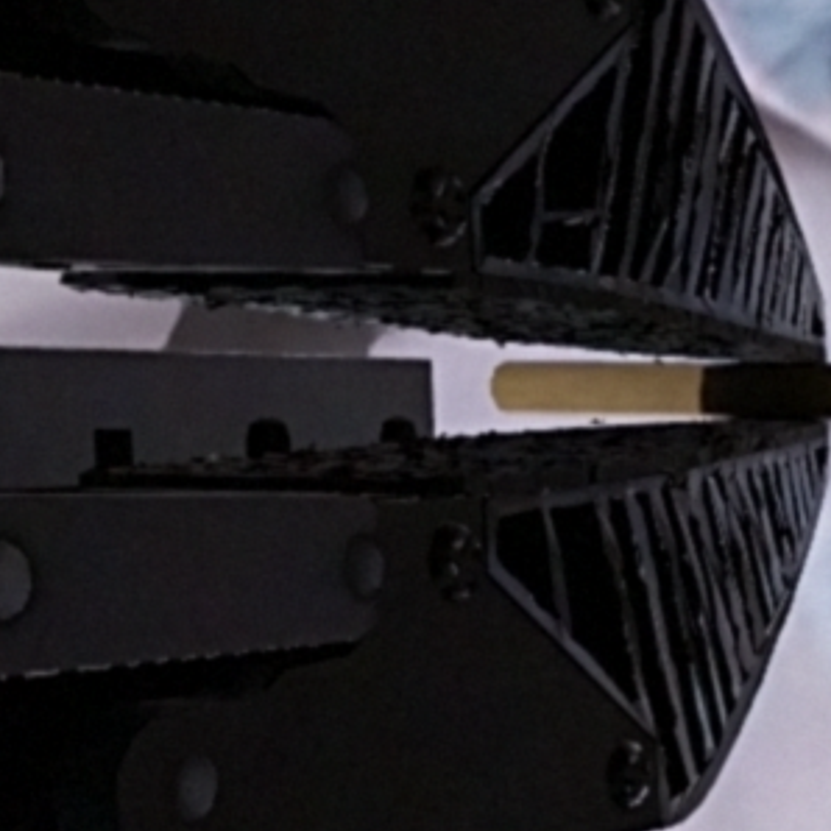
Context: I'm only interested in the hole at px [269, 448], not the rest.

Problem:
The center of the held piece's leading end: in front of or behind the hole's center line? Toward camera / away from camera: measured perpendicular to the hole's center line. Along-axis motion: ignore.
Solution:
In front

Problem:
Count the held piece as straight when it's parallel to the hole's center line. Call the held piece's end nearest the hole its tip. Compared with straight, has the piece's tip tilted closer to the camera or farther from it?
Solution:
Farther from the camera.

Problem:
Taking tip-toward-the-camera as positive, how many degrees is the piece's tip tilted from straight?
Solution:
-5 degrees

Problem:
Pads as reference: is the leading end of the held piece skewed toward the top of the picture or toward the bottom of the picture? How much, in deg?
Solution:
0°

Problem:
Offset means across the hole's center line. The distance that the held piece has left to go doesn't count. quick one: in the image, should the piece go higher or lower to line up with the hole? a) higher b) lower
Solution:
b

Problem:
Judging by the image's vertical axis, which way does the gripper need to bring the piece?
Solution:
Down
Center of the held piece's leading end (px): (503, 387)
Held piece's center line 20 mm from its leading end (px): (685, 390)
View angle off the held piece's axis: 50°
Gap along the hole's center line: 30.9 mm
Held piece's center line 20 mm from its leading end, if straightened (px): (696, 391)
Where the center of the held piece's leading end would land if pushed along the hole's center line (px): (217, 383)
